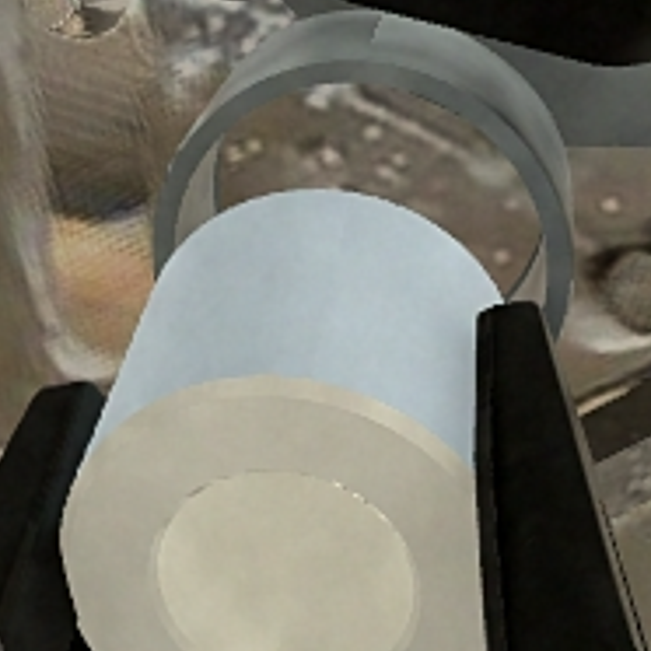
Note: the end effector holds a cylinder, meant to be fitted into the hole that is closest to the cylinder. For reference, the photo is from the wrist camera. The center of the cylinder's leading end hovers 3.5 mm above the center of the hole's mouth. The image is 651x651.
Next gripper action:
Tilt the cylinder's back end 2.9° left and 7.1° toward the camera, pivoting on its leading end. Move the cylinder 7.5 mm toward the camera. Then guide it straight in.
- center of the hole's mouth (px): (357, 264)
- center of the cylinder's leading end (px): (330, 351)
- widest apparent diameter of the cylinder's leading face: 374 px
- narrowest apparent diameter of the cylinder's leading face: 321 px
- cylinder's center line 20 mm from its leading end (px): (303, 485)
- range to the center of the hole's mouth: 15.9 cm
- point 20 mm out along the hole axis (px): (331, 355)
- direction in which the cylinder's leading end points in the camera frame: [0.14, -0.30, 0.94]
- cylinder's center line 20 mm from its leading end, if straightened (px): (299, 456)
